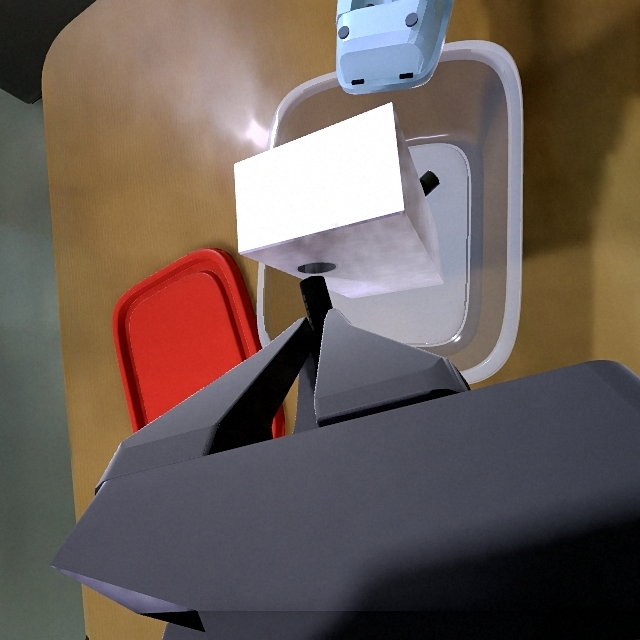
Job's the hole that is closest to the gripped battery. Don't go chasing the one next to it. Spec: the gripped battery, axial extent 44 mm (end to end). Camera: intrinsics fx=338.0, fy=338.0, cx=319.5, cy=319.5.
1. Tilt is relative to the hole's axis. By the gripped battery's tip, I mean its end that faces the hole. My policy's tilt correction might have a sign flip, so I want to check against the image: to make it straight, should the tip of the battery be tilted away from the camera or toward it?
The tip should be tilted toward the camera.
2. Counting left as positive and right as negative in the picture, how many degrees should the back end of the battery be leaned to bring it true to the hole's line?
11°
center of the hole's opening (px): (316, 268)
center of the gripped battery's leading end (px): (310, 277)
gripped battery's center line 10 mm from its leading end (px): (317, 301)
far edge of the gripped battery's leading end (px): (311, 281)
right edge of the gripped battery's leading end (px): (322, 274)
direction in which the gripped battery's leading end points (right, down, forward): [-0.26, -0.94, 0.21]
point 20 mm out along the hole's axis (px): (320, 319)
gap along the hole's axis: 3.3 mm
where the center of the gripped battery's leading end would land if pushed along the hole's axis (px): (309, 269)
